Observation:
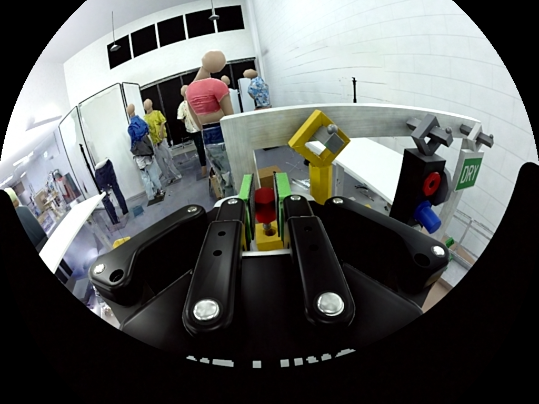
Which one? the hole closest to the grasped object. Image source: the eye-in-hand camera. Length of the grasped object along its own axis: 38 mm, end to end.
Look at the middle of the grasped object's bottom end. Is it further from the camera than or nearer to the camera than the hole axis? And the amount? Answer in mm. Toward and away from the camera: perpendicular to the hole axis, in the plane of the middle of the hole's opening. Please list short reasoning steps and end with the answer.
Leading end at [267, 229], hole at [270, 231]
Gap along the axis ≈ 2.8 mm
Pushed straight in, it lands at [267, 231]
Its miss has a component of 0.1 px nearer to the camera
Scale that way ≈ 0.82 px/mm
Offset = 0.1 / 0.82 = 0.1 mm
Final answer: 0.1 mm nearer
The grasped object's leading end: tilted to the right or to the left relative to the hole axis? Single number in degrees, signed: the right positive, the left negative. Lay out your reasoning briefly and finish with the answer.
Leading end at [267, 229]
30 mm back along its center line: [265, 203]
If it were straight, that would be at [261, 198]
The difference has a component of 2.7 px to the right
At about 1.42 px/mm, that's 2.7 / 1.42 = 1.9 mm
Its upper end leans asin(1.9 / 30) = 4° that way, so its leading end points to the left
Final answer: -4
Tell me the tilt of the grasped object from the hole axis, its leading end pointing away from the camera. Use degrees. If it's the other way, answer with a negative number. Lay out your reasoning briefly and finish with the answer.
If it were straight, the grasped object would be seen about 48° from end-on
It's seen about 37° from end-on
Its upper end leans 48 - 37 = 11° nearer to the camera, so its leading end points further from the camera
Final answer: 11
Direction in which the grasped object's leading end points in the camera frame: [0.05, 0.71, 0.71]
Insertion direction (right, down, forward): [0.13, 0.82, 0.56]
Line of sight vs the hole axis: 47 degrees
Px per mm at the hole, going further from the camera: 0.8
